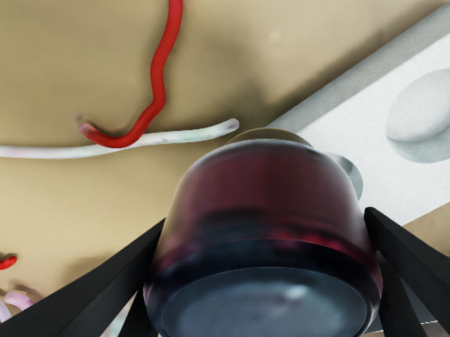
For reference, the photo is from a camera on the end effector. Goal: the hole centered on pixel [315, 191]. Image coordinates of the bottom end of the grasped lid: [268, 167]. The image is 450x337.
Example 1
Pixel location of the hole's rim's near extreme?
[312, 151]

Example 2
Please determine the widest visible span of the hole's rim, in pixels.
95

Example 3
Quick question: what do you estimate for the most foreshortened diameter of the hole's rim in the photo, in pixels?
73

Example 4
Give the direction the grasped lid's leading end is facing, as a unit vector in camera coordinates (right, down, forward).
[-0.04, -0.54, 0.84]

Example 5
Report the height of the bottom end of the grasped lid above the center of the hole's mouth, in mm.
19.5

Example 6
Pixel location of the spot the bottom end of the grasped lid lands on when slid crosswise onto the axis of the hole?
[321, 216]

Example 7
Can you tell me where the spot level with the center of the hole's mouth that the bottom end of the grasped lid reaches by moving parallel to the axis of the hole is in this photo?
[268, 144]

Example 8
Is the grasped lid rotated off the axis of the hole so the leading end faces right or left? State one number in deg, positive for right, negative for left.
+1

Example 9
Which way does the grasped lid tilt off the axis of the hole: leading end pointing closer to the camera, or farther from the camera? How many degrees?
4° closer

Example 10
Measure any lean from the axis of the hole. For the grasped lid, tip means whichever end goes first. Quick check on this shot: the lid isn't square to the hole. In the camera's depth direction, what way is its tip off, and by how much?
Toward the camera, 4°

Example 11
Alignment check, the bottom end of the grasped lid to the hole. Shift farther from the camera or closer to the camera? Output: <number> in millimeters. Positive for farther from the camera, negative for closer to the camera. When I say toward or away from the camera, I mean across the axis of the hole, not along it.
+35.4
